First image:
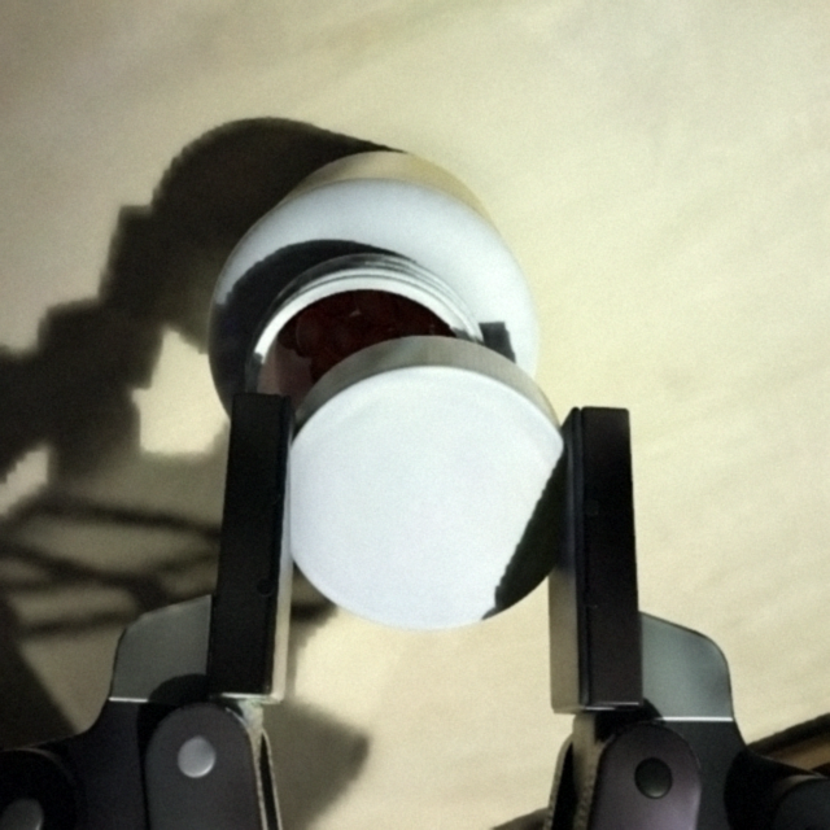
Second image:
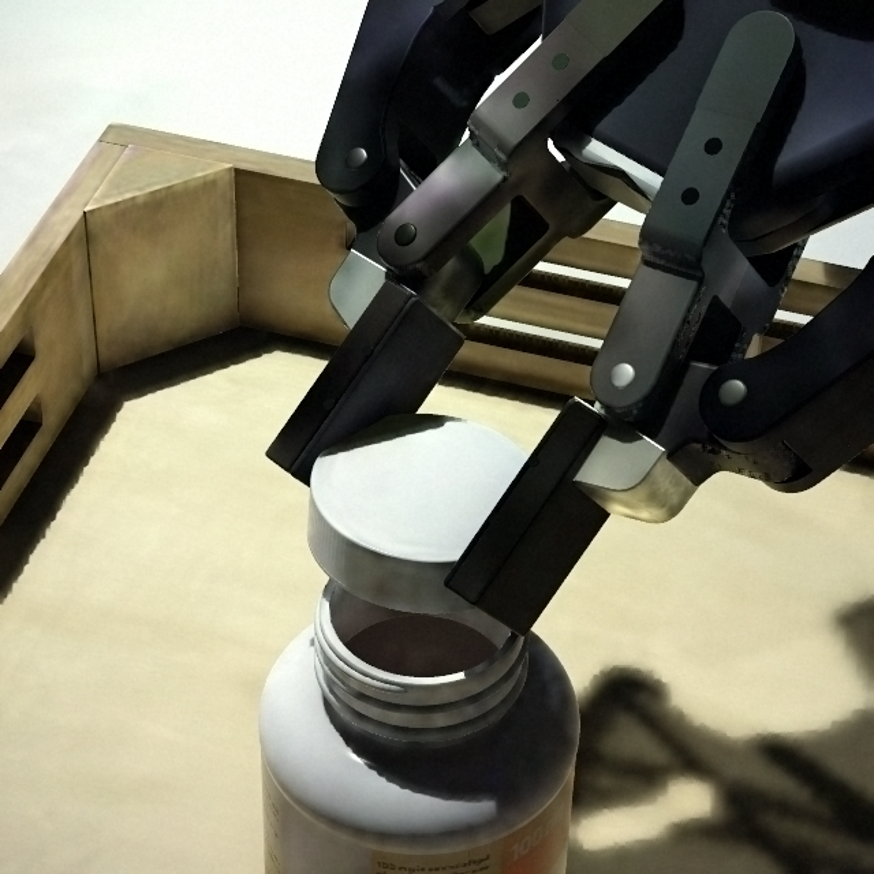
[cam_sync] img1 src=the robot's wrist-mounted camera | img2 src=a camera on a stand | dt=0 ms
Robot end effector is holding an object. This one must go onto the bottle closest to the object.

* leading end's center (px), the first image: (425, 468)
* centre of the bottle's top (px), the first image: (366, 395)
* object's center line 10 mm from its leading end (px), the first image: (427, 502)
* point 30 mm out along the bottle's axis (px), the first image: (355, 475)
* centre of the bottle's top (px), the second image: (422, 608)
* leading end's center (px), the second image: (424, 536)
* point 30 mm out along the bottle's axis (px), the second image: (426, 477)
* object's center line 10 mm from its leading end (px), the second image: (428, 490)
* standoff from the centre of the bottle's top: 4.8 mm
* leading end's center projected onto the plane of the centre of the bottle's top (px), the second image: (423, 556)
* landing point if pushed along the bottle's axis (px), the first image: (424, 456)

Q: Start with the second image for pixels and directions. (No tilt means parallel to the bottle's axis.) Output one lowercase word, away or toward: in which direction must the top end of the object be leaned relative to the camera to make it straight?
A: toward

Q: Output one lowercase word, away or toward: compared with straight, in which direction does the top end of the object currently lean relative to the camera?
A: away

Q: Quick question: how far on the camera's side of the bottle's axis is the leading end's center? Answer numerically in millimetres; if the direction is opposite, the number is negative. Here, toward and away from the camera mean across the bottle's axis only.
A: -12.6

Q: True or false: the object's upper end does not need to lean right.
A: true

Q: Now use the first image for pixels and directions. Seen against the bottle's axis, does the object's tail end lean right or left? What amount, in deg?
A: right, 1°

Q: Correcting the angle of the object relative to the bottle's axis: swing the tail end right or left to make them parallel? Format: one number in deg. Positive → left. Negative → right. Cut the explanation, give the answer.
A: 1

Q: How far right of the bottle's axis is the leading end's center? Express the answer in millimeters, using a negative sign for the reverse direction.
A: 8.8

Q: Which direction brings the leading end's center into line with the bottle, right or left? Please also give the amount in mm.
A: left, 8.8 mm
